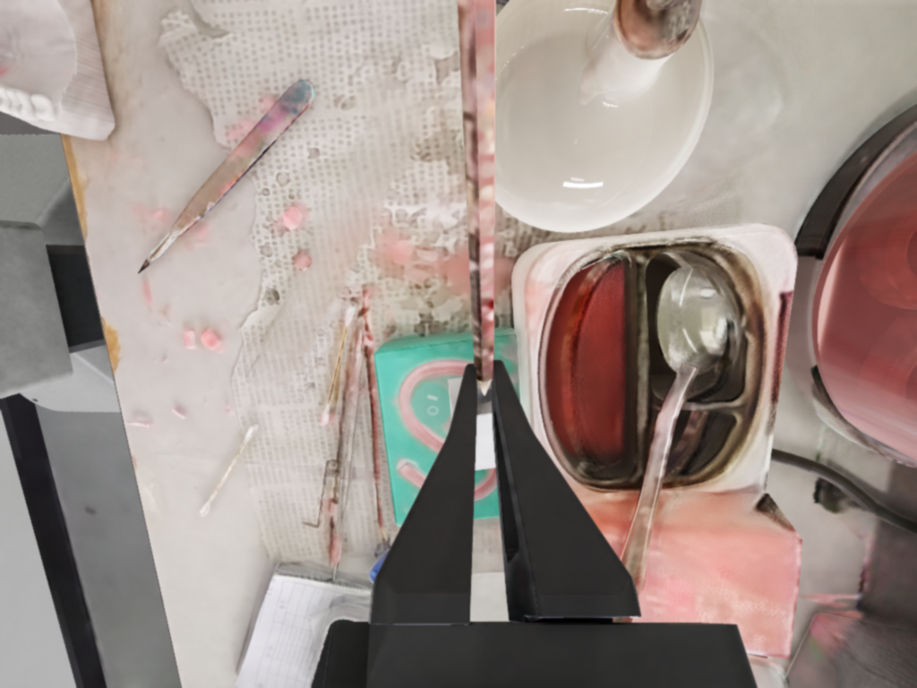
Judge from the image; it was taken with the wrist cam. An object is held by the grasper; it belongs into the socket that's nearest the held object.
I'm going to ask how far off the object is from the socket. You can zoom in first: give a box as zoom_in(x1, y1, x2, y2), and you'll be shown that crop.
zoom_in(420, 340, 550, 470)
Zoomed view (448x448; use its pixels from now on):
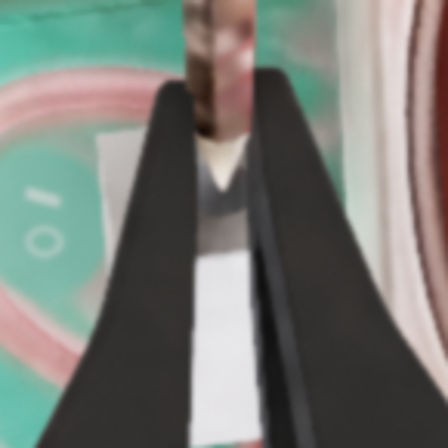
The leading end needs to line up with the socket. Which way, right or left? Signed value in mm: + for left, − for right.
0.3
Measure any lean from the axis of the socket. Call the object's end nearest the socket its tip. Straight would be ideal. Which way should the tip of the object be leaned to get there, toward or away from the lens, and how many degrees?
Toward the lens, 2°
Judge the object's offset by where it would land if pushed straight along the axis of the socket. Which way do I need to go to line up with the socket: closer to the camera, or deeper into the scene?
Deeper into the scene.
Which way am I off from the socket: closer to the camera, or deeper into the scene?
Closer to the camera.
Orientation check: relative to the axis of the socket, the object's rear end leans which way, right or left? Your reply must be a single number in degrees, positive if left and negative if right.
1
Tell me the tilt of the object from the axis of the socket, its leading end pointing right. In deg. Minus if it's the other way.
1
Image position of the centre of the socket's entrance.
x=220, y=187
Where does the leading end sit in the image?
x=223, y=188
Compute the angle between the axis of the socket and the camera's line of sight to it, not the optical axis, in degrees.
41°
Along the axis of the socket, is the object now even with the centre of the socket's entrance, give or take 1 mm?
No
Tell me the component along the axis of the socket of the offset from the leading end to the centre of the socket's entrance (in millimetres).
7.1 mm
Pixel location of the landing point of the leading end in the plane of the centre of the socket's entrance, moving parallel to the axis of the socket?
x=222, y=230
